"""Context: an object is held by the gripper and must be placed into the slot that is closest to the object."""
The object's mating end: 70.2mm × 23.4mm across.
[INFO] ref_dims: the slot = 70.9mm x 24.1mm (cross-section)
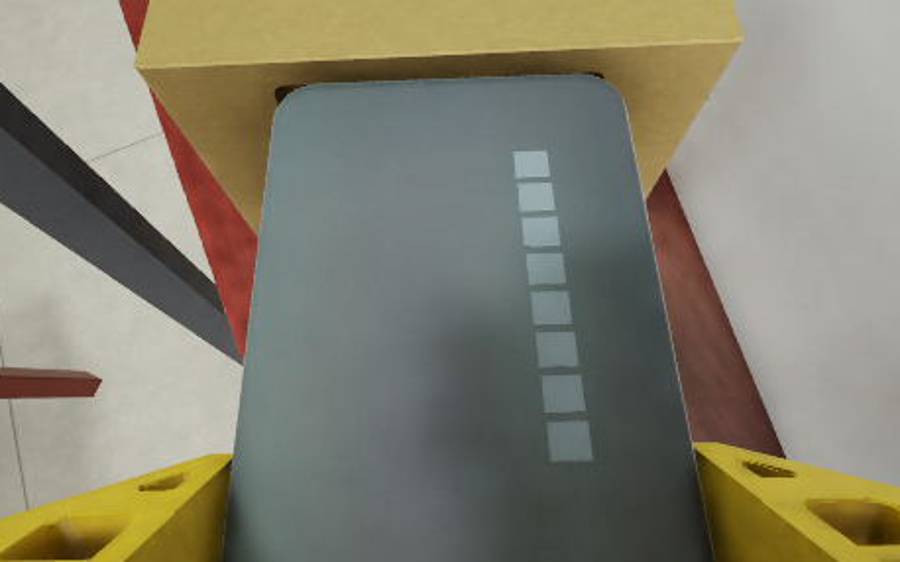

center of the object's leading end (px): (447, 110)
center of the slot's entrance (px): (439, 115)
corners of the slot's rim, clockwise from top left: (270, 86), (608, 71), (583, 141), (299, 152)
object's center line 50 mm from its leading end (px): (455, 328)
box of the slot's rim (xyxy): [270, 71, 608, 152]
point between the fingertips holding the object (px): (460, 475)
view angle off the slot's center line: 51 degrees
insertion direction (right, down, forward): [-0.02, -0.92, 0.40]
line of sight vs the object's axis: 51 degrees
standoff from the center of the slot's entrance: 0.24 cm
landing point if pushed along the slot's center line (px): (447, 101)
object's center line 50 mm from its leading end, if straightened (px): (456, 329)

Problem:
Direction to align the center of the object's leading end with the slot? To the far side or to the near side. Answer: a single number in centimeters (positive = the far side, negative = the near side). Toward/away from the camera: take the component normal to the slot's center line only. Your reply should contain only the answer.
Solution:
0.47

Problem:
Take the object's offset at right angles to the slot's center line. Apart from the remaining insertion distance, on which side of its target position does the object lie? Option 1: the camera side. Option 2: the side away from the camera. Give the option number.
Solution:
1
